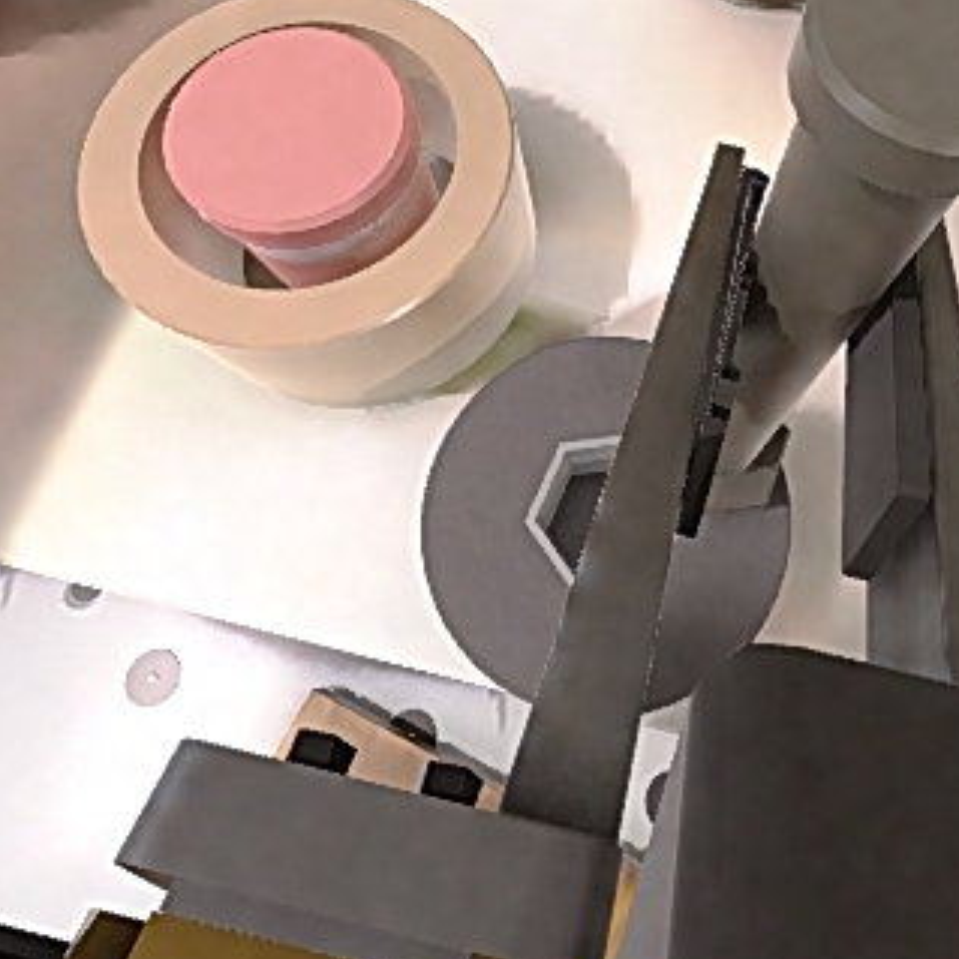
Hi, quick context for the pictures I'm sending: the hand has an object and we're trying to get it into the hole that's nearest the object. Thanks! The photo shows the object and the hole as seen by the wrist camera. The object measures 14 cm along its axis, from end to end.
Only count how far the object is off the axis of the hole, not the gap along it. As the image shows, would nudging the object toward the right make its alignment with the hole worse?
Yes

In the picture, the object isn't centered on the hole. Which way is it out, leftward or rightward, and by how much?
Rightward, 24.7 mm

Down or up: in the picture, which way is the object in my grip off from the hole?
up

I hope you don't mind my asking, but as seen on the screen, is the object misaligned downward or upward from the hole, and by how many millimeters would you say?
Upward, 13.2 mm

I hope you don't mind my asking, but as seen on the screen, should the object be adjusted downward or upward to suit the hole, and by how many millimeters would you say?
Downward, 13.2 mm
